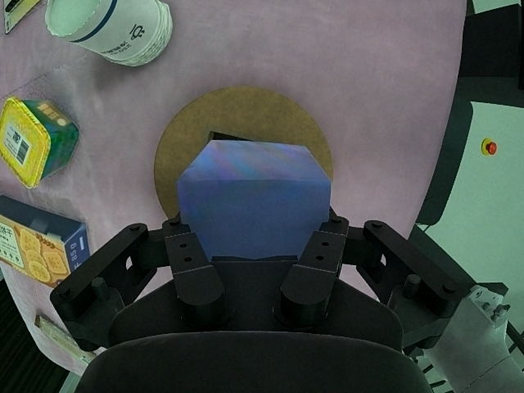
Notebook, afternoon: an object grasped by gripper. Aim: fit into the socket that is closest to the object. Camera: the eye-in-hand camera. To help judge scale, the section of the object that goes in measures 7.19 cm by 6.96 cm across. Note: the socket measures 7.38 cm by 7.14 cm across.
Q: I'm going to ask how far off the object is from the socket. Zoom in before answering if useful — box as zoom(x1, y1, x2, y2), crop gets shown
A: zoom(170, 120, 400, 350)
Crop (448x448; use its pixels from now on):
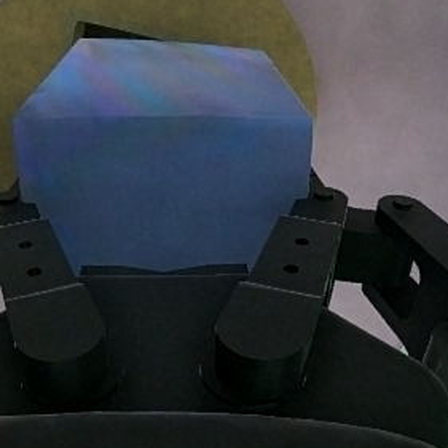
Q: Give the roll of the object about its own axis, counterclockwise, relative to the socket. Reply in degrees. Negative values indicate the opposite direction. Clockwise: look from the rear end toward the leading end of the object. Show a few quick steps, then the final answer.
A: Across its leading end, its midline runs from (79, 132) to (260, 138)
Matched to the socket, that would run from (80, 115) to (256, 154)
So it's rolled about 11° counterclockwise
Final answer: 11
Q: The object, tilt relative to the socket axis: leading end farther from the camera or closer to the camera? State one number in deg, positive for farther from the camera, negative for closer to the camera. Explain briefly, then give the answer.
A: If it were straight, the object would be seen about 19° from end-on
It's seen about 20° from end-on
Its rear end leans 20 - 19 = 1° farther from the camera, so its leading end points closer to the camera
Final answer: -1
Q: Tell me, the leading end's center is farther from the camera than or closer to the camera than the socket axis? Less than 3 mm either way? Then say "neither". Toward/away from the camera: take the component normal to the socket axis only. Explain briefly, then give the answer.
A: Leading end at (170, 135), socket at (139, 119)
Gap along the axis ≈ 31.7 mm
Pushed straight in, it lands at (170, 111)
Its miss has a component of 11.4 px closer to the camera
Scale that way ≈ 2.18 px/mm
Offset = 11.4 / 2.18 = 5.2 mm
Final answer: Closer
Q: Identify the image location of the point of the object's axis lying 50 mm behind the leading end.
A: (170, 195)
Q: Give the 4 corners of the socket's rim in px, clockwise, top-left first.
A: (76, 20), (239, 58), (196, 208), (49, 176)
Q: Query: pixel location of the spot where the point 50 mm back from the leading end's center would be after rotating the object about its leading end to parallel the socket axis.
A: (169, 193)
